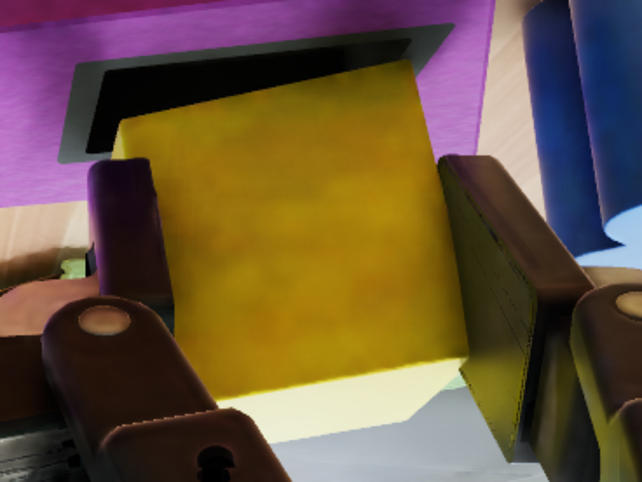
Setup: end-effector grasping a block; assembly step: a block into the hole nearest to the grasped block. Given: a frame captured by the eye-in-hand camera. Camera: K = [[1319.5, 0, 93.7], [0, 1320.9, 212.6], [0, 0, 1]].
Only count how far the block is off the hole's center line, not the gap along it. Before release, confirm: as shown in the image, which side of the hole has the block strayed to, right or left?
Right
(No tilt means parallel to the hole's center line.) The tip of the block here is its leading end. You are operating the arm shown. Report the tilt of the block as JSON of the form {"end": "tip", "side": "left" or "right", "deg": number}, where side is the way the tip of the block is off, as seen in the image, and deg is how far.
{"end": "tip", "side": "left", "deg": 7}
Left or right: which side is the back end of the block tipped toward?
Right
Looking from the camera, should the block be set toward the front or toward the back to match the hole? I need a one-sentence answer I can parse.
It should be set toward the front.
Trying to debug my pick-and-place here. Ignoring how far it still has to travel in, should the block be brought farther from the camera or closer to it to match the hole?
Closer
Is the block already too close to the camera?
No
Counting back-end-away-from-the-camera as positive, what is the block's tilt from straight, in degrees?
-4 degrees
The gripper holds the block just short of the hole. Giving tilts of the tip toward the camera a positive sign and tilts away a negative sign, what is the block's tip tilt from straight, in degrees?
-4°
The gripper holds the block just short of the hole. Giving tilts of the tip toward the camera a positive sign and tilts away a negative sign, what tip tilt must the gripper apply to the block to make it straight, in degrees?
+4°
